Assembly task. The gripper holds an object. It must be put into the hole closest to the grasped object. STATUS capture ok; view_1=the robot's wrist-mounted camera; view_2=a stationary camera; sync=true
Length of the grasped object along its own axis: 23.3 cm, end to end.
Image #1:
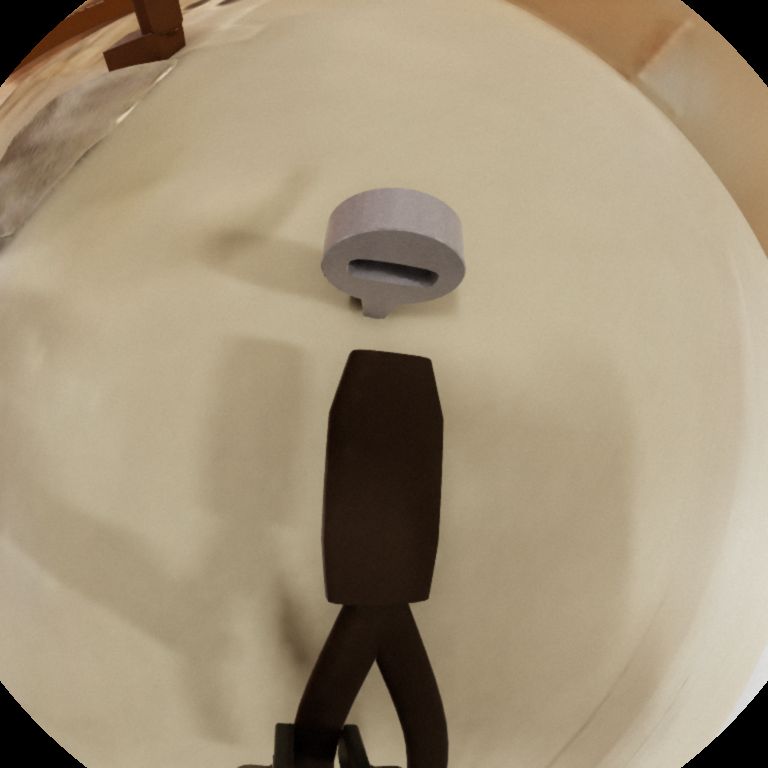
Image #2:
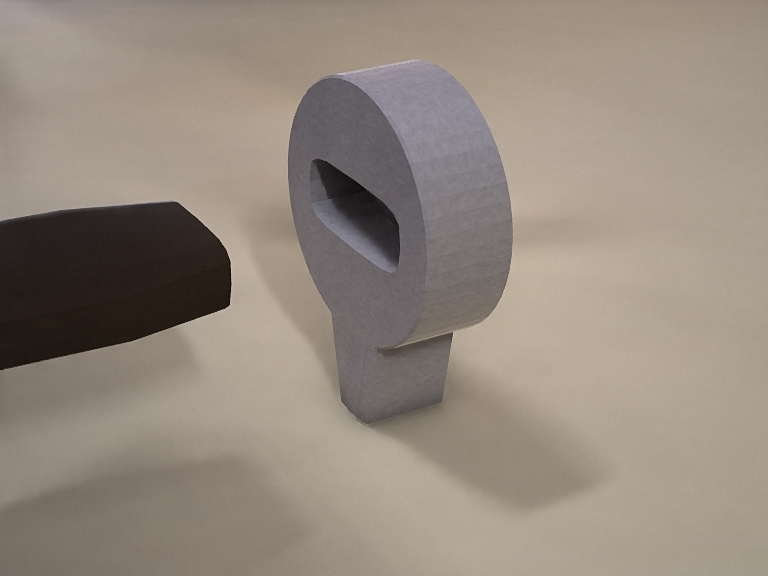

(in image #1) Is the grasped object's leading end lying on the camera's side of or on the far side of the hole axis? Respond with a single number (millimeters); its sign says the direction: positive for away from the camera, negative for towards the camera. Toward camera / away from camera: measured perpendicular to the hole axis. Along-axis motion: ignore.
+1

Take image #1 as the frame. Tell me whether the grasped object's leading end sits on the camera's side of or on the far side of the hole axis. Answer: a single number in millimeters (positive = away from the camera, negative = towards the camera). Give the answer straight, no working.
+1

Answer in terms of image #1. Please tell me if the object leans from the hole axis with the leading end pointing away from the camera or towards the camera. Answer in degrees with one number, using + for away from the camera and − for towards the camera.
+1

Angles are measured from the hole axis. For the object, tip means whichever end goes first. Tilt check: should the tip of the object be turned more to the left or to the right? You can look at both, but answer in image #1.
right

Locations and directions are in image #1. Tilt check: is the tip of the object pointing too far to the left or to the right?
left
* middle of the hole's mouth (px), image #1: (393, 273)
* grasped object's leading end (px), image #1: (389, 357)
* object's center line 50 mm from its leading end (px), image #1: (386, 507)
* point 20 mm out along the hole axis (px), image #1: (390, 322)
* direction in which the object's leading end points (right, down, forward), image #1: [0.02, -0.97, 0.24]
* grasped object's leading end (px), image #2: (199, 252)
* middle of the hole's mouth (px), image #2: (353, 214)
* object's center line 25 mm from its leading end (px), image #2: (73, 279)
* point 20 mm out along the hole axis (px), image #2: (261, 235)
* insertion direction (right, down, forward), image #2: [0.86, -0.22, 0.47]
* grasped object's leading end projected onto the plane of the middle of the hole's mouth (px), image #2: (353, 217)
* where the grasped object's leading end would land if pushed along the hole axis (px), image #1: (393, 274)

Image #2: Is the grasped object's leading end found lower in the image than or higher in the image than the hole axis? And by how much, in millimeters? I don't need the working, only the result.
lower, 1 mm
